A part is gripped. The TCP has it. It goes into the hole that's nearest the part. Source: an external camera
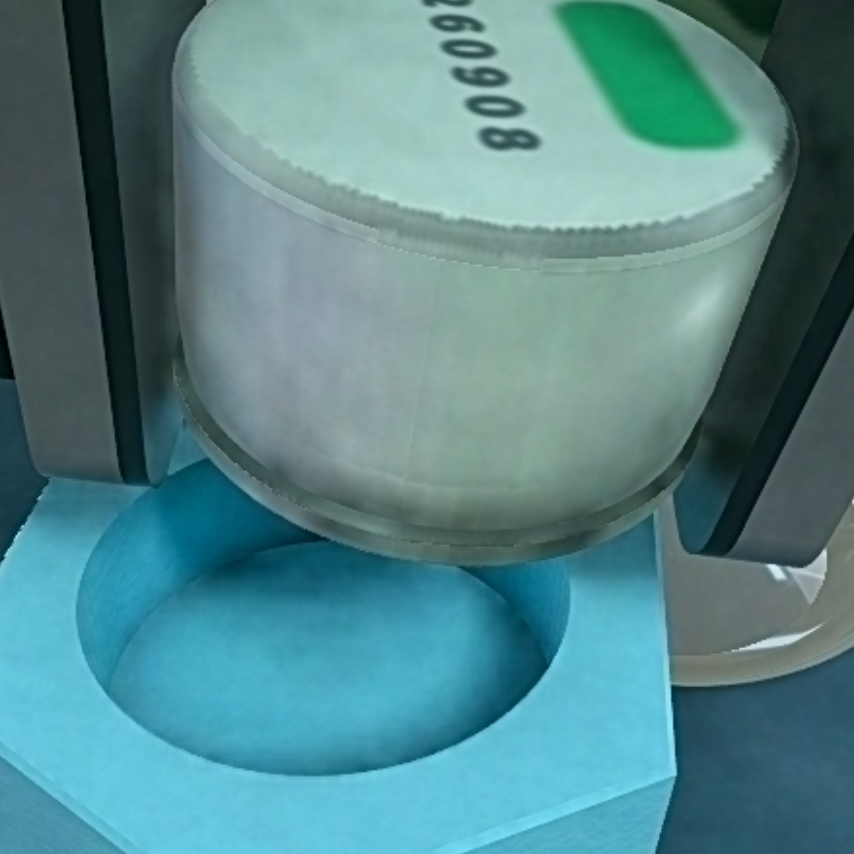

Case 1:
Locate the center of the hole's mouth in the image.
[324, 576]
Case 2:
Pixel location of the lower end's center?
[438, 373]
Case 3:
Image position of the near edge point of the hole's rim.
[316, 776]
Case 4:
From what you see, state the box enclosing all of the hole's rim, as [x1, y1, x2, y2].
[75, 433, 570, 775]
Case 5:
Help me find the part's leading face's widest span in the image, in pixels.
528 px
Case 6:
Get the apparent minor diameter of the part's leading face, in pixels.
332 px
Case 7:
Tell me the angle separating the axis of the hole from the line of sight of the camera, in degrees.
47 deg
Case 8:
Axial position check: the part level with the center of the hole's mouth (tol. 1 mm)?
No
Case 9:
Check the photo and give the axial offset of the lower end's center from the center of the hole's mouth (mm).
16.0 mm
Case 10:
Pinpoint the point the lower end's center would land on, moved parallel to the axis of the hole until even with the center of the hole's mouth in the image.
[432, 556]
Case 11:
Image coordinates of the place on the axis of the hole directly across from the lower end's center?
[313, 392]
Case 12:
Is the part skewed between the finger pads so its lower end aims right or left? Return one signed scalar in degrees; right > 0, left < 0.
0
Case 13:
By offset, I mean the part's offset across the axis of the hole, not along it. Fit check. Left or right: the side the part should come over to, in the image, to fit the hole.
Left
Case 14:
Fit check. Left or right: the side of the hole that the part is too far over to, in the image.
Right
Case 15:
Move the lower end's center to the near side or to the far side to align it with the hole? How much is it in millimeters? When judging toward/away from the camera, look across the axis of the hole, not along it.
Near side, 2.0 mm
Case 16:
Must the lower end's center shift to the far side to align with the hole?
No
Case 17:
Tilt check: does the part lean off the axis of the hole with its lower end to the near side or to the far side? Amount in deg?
Far side, 6 deg
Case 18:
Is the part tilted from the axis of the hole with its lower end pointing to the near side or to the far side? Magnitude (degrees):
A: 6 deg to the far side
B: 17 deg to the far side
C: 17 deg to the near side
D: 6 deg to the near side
A
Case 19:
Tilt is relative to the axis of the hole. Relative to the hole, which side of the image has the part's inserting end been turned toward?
Left
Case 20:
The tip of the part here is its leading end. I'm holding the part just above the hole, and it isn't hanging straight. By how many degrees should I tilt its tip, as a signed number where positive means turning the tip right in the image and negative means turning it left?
6°
